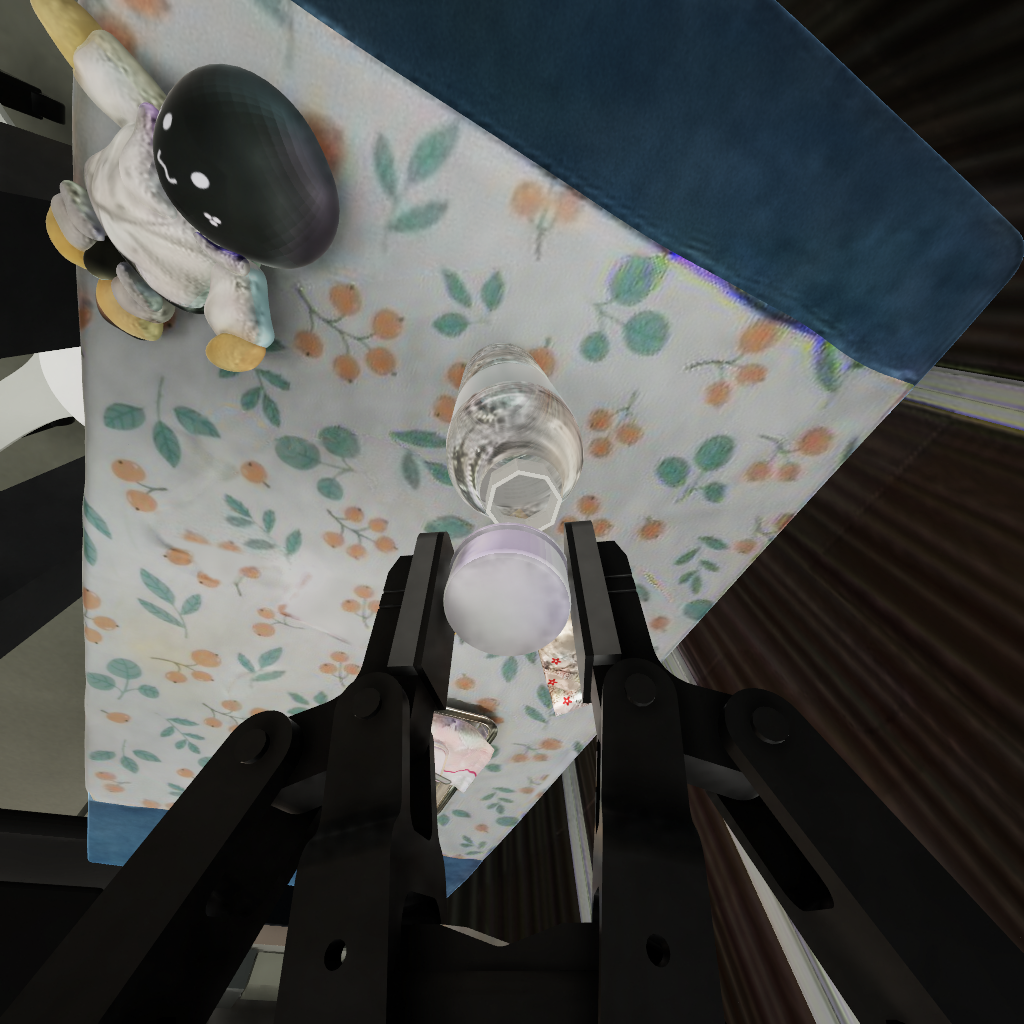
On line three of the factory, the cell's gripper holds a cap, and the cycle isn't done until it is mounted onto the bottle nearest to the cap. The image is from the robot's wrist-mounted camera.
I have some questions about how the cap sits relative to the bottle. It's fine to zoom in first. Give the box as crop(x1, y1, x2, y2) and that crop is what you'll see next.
crop(360, 430, 600, 670)
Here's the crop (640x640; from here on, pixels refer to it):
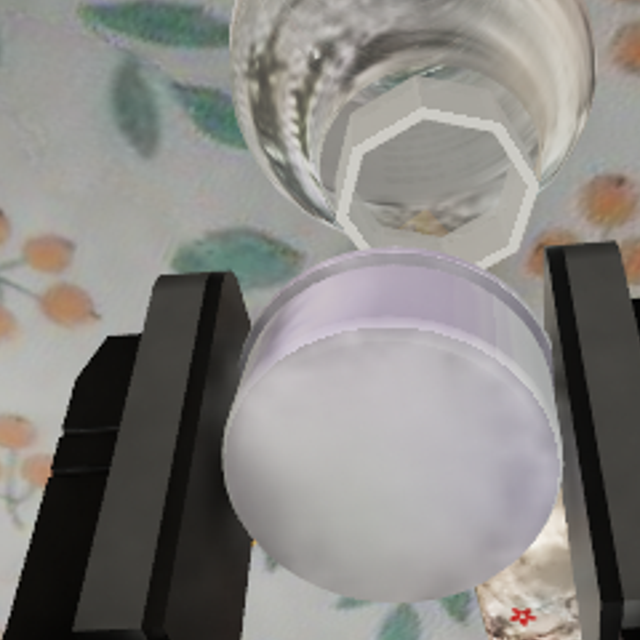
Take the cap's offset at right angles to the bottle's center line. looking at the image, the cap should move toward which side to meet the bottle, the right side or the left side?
the right side
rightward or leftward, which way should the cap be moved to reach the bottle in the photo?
rightward
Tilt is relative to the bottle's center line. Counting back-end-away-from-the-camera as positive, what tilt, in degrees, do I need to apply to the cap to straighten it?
6.0 degrees
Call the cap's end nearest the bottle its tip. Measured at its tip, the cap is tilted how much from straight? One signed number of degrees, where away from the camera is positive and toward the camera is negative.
+6.0°
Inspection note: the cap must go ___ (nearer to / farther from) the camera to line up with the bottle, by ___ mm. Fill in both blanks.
Nearer to, 1.4 mm
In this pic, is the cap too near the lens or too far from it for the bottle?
Too far
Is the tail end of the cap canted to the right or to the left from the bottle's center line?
left
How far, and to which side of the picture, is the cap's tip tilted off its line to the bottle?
4.4° to the right
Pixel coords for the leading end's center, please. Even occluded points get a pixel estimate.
(398, 390)
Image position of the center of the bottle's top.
(437, 201)
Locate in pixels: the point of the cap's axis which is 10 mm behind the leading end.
(394, 450)
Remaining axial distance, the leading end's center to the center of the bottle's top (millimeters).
35.2 mm
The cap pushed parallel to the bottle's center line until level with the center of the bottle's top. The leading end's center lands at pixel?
(383, 218)
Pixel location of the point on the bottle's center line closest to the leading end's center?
(467, 370)
